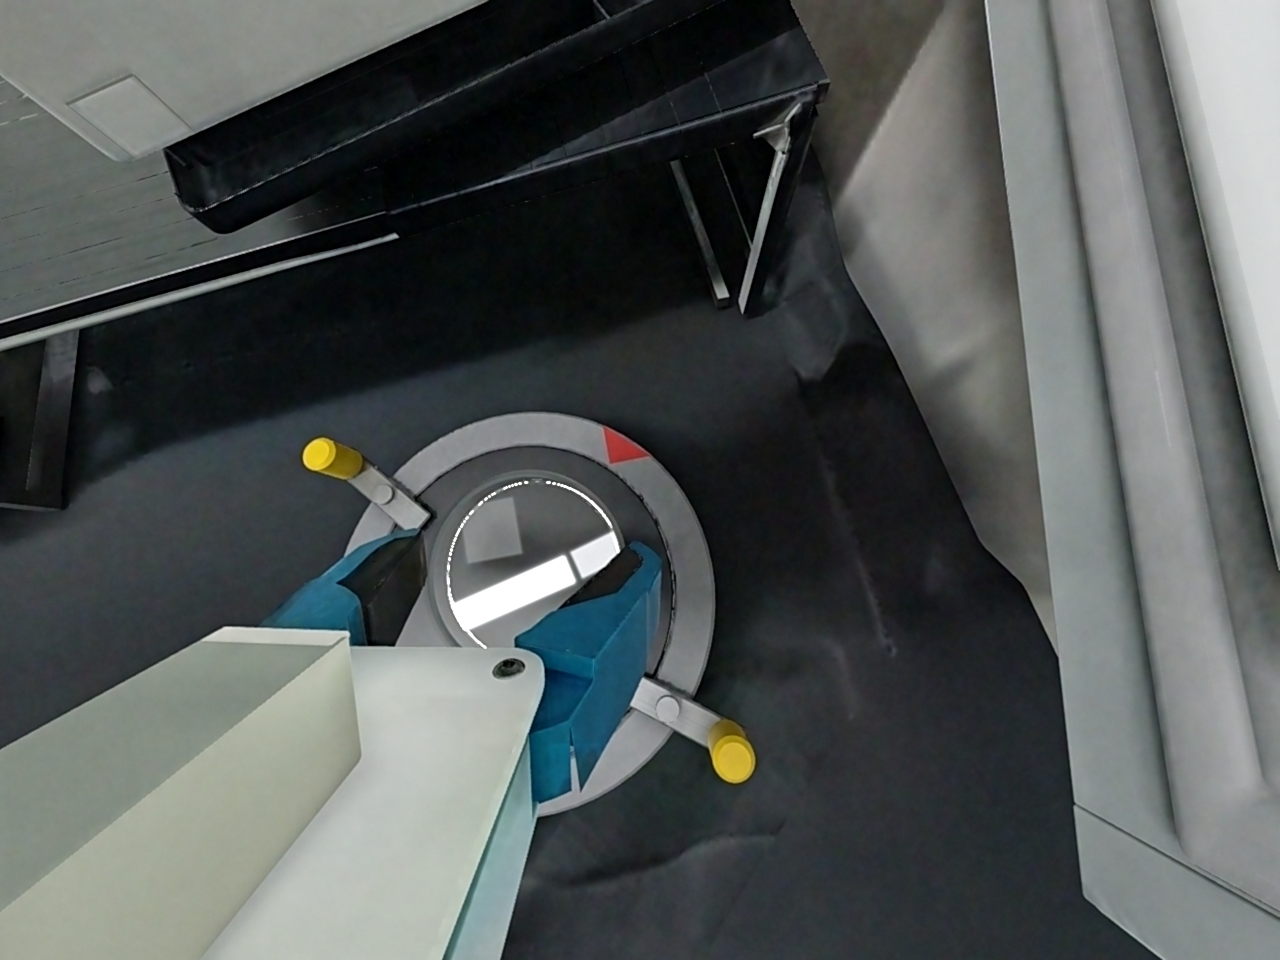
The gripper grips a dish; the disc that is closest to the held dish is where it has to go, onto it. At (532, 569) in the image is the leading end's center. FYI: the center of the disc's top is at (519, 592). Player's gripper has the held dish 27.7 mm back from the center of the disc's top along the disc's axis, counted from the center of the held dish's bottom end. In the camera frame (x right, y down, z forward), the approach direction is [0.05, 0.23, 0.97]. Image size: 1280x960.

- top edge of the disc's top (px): (524, 445)
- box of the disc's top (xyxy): [369, 446, 672, 765]
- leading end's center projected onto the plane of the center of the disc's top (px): (548, 569)
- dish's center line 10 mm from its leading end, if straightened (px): (526, 568)
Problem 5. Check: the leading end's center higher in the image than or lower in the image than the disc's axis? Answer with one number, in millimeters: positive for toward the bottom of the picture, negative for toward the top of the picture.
-11.4
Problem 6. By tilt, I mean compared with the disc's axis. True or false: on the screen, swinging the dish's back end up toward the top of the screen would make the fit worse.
False
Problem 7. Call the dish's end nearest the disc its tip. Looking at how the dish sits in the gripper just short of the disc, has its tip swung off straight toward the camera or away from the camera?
Its tip has swung 1.7° toward the camera.
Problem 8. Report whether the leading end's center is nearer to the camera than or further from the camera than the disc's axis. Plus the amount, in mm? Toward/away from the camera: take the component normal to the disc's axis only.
16.3 mm nearer
